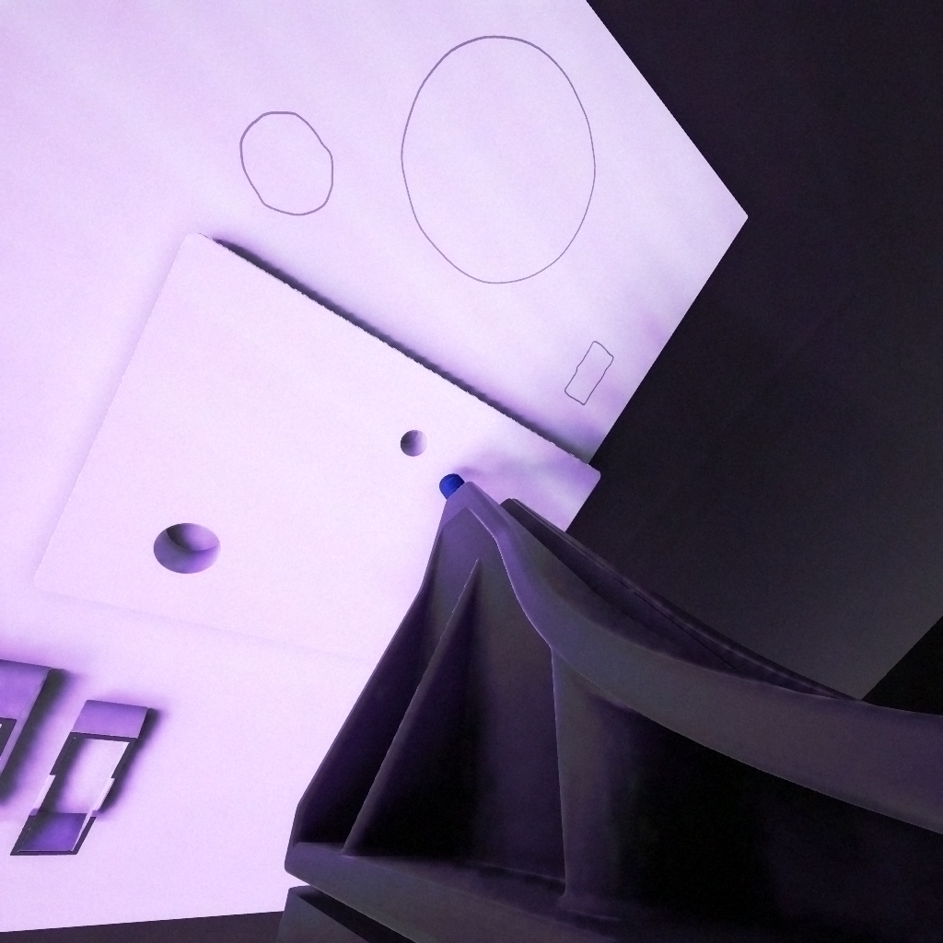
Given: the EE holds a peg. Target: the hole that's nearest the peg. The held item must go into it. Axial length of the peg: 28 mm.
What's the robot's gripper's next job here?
Move the peg 9 mm left and 12 mm up in the image. Then push it straight in.

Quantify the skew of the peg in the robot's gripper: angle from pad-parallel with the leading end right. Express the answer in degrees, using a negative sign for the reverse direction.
-5

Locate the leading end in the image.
[450, 484]

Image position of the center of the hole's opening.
[414, 443]

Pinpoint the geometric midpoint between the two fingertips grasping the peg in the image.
[480, 498]

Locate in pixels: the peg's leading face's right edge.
[462, 482]

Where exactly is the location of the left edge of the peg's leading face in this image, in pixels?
[438, 486]

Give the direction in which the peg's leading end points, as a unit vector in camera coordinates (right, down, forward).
[-0.35, -0.37, 0.86]

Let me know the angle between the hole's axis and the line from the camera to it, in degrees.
22 deg

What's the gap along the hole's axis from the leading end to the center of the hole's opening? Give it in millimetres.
10 mm

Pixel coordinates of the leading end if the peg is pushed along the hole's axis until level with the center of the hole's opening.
[441, 473]

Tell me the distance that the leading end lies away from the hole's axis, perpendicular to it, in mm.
15 mm
